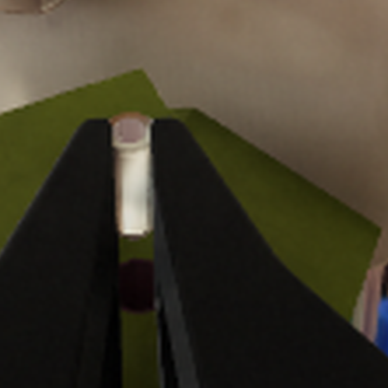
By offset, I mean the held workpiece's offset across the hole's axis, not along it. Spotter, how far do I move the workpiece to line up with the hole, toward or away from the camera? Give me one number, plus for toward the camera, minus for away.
-1.8 mm

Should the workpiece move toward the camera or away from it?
away

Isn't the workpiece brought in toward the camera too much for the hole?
Yes
